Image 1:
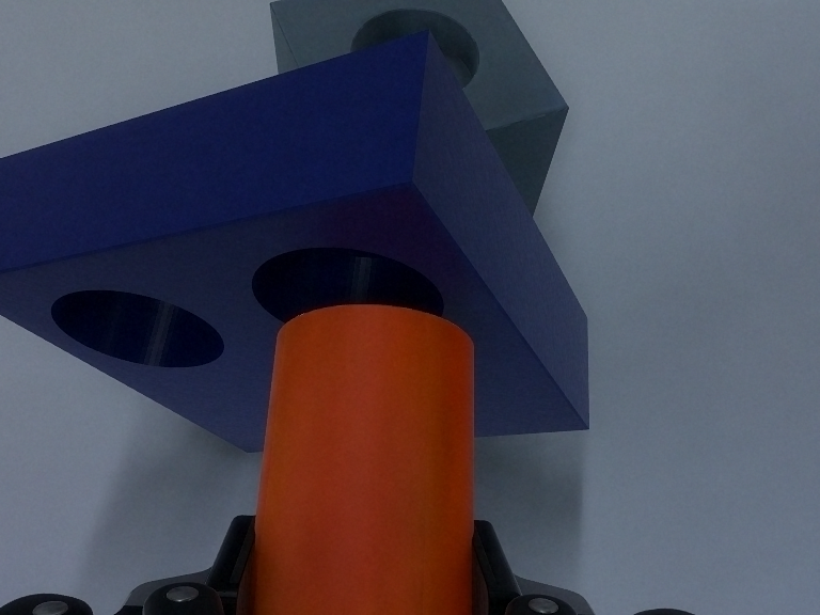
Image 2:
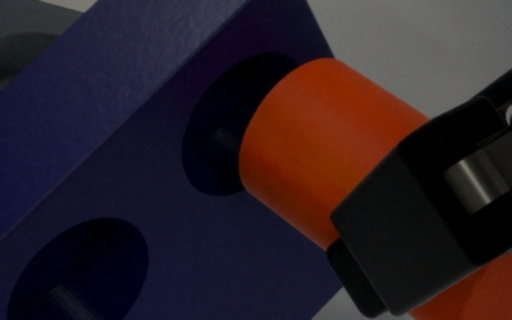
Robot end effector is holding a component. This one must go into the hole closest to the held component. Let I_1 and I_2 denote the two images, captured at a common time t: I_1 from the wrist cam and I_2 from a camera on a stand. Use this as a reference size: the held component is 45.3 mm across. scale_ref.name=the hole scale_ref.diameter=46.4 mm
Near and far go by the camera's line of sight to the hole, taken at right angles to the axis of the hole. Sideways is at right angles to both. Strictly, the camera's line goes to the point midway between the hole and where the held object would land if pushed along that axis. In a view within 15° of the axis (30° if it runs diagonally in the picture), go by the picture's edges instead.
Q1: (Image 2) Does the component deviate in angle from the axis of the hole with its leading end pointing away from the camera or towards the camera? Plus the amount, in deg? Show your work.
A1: If it were straight, the component would be seen about 53° from end-on
It's seen about 57° from end-on
Its rear end leans 57 - 53 = 4° away from the camera, so its leading end points towards the camera
=> 4° towards

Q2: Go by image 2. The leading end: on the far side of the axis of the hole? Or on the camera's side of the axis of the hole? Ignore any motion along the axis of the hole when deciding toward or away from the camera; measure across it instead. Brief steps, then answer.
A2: Image 2: leading end at (297, 128), hole at (247, 125)
Image 1: leading end at (375, 346), hole at (347, 300)
Let g be the gap along the axis, d the offset away from image 2's camera, and s the offset downward in image 2
s ≈ -7.8 mm
In image 2 it looks 12.0 mm out along the axis: 0.78 g + 0.63 d + 0.01 s = 12.0
In image 1 it looks 7.9 mm across the axis (right is positive): 0.74 d - 0.67 s = 7.9
Solving: g = 12.6 mm, d = 3.6 mm
=> far side
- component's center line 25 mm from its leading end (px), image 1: (369, 451)
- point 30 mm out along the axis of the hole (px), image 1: (330, 416)
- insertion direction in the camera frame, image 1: [0.09, -0.87, 0.48]
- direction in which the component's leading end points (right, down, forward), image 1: [0.04, -0.90, 0.43]
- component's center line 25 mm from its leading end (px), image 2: (360, 173)
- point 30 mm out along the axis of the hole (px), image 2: (315, 176)
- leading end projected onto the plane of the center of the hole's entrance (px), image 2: (269, 108)
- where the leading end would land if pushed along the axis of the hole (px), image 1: (381, 298)

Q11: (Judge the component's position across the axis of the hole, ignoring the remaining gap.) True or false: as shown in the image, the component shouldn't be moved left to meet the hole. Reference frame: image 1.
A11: False

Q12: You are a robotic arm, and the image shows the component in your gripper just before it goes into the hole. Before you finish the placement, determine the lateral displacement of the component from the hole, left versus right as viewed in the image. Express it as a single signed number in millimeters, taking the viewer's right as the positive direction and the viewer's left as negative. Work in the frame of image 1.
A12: +8.0 mm
